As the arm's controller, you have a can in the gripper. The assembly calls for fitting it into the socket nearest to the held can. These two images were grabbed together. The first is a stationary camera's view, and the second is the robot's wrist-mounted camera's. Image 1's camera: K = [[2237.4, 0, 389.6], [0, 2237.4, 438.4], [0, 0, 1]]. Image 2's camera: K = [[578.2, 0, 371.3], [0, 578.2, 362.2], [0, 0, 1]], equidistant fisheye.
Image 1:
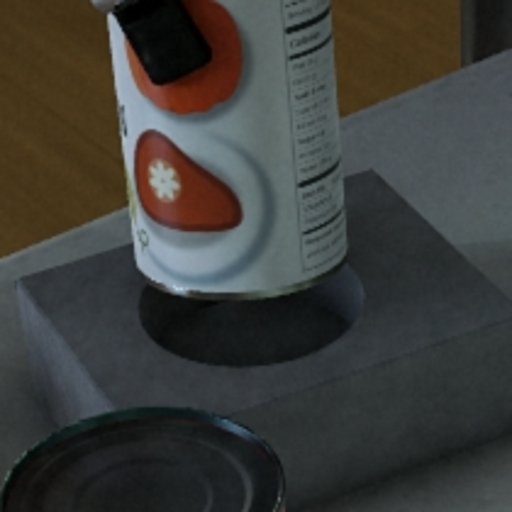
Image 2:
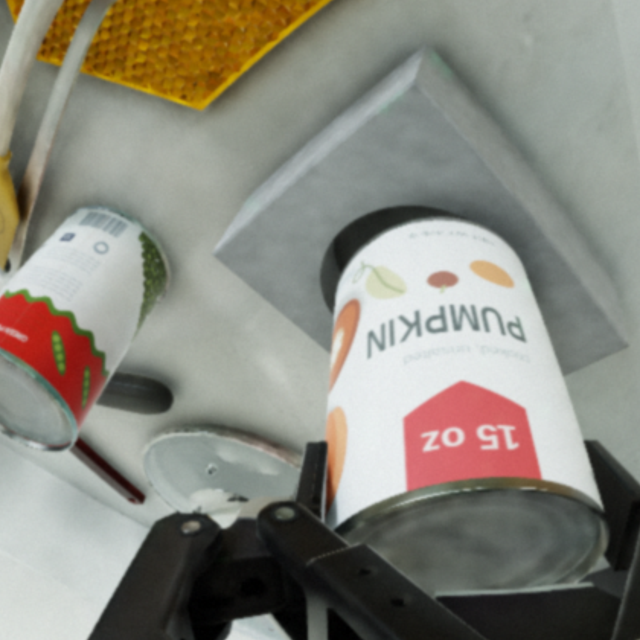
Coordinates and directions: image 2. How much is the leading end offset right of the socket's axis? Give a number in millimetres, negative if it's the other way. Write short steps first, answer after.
Leading end at (432, 300), socket at (415, 290)
Gap along the axis ≈ 10.8 mm
Pushed straight in, it lands at (434, 283)
Its miss has a component of 17.6 px right
Scale that way ≈ 2.5 px/mm
Offset = 17.6 / 2.5 = 7.0 mm
Final answer: 7.0

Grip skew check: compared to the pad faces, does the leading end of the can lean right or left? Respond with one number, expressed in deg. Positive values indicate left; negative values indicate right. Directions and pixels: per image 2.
-1

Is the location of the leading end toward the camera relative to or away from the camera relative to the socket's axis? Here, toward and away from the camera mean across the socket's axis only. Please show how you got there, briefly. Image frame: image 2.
Image 2: leading end at (432, 300), socket at (415, 290)
Image 1: leading end at (242, 261), socket at (250, 300)
Let g be the gap along the axis, d the offset away from image 2's camera, and s the offset to the right in image 2
s ≈ 7.0 mm
In image 2 it looks 2.7 mm out along the axis: 0.63 g + 0.78 d - 0.02 s = 2.7
In image 1 it looks 13.7 mm out along the axis: 0.83 g - 0.24 d + 0.5 s = 13.7
Solving: g = 10.8 mm, d = -5.1 mm
Final answer: Toward

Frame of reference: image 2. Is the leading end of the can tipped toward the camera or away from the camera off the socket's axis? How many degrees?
4° away

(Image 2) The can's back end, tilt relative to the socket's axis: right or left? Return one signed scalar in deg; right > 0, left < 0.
10

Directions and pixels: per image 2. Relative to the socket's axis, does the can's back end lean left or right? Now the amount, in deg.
10° right
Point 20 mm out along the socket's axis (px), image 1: (246, 251)
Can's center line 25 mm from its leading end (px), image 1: (236, 193)
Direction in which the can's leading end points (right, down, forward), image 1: [0.05, 0.89, 0.45]
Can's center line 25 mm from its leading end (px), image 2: (438, 342)
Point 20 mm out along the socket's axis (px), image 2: (409, 322)
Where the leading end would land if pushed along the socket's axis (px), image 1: (245, 287)

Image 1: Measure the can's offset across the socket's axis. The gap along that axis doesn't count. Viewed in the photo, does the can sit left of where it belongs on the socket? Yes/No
Yes

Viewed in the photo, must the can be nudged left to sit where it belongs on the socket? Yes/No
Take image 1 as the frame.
No

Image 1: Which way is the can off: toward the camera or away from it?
Away from the camera, 8.5 mm.

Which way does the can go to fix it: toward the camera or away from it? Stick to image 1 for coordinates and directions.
Toward the camera, 8.5 mm.
